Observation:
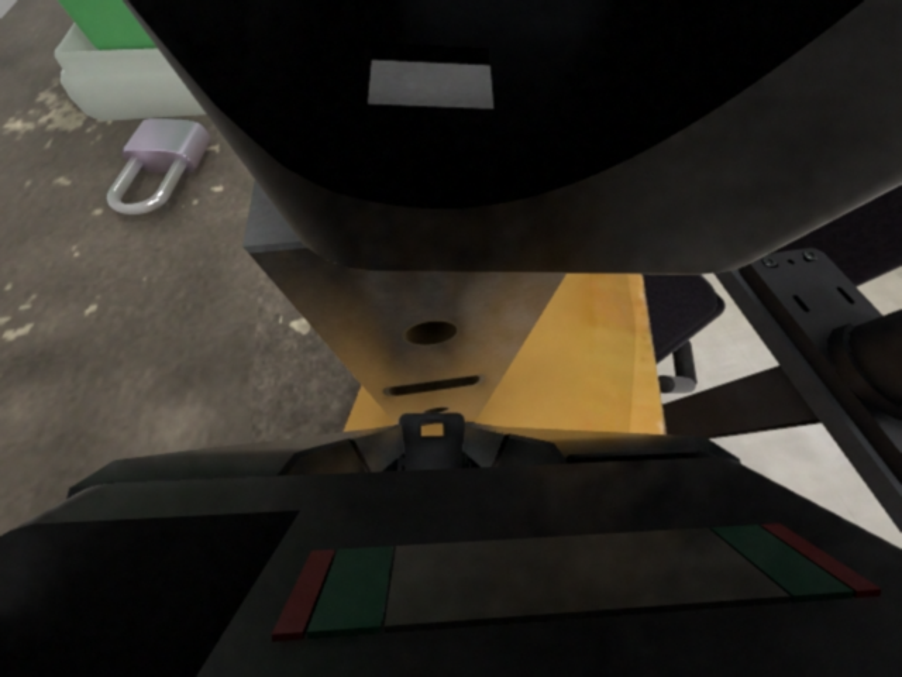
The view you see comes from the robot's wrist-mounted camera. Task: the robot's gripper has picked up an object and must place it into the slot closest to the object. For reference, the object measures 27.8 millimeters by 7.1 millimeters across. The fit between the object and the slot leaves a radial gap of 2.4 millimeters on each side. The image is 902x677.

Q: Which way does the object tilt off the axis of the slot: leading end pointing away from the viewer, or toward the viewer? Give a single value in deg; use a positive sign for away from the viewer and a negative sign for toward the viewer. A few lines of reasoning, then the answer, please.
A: If it were straight, the object would be seen about 79° from end-on
It's seen about 81° from end-on
Its back end leans 81 - 79 = 2° away from the viewer, so its leading end points toward the viewer
=> -2
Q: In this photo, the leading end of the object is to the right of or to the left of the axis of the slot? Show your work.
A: Leading end at [431, 412], slot at [434, 386]
Gap along the axis ≈ 7.6 mm
Pushed straight in, it lands at [429, 392]
Its miss has a component of 6.3 px to the left
Scale that way ≈ 2.72 px/mm
Offset = 6.3 / 2.72 = 2.3 mm
=> Left
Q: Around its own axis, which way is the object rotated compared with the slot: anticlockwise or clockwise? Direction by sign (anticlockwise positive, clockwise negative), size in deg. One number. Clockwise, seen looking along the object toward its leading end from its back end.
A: -10
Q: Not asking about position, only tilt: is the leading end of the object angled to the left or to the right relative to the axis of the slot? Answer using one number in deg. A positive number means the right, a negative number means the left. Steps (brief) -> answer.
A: Leading end at [431, 412]
10 mm back along its center line: [432, 441]
If it were straight, that would be at [435, 440]
The difference has a component of 3.0 px to the left
At about 2.82 px/mm, that's 3.0 / 2.82 = 1.1 mm
Its back end leans asin(1.1 / 10) = 6° that way, so its leading end points to the right
=> 6
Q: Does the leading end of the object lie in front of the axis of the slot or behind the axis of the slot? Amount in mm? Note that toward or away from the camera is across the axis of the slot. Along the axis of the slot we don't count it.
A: 7.9 mm behind
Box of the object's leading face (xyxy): [399, 410, 462, 414]
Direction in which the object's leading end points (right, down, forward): [-0.04, -0.92, 0.38]
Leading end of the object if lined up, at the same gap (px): [437, 407]
